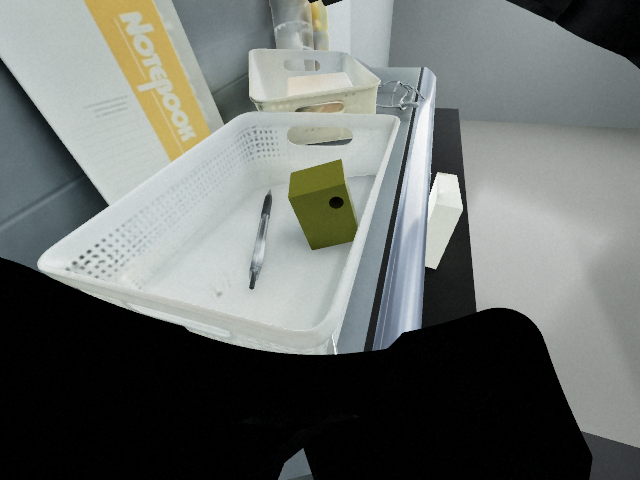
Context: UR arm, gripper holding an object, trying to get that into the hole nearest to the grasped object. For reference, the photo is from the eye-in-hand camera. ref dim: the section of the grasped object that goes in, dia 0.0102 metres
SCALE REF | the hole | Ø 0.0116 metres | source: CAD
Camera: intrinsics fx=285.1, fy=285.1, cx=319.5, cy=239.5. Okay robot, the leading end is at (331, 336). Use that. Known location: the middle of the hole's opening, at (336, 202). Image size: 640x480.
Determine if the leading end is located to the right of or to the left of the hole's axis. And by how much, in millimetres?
Left, 9.0 mm
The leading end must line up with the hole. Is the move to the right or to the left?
Right
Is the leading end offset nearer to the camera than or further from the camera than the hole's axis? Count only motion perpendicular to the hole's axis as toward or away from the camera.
Nearer
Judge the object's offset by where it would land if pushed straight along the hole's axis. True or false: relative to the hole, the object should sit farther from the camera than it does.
True
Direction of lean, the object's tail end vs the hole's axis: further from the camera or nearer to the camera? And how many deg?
Hard to tell from this view: somewhere between 24° nearer and 6° further. A closer look or another angle would help.
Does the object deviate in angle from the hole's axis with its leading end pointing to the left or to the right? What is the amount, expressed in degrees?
Unclear from this view: somewhere between 22° left and 9° right. A closer look or another angle would help.
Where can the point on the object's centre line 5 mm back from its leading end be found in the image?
(331, 346)
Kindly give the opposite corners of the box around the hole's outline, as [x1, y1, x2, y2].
[328, 196, 343, 208]
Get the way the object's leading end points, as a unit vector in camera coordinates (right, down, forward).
[-0.02, -0.69, 0.72]
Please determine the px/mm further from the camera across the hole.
1.0
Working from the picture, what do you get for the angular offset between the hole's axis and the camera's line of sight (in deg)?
36°
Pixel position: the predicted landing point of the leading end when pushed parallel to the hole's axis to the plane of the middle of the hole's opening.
(324, 196)
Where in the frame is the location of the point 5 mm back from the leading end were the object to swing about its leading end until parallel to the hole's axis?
(331, 346)
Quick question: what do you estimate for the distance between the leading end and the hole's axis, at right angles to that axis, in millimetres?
11.2 mm
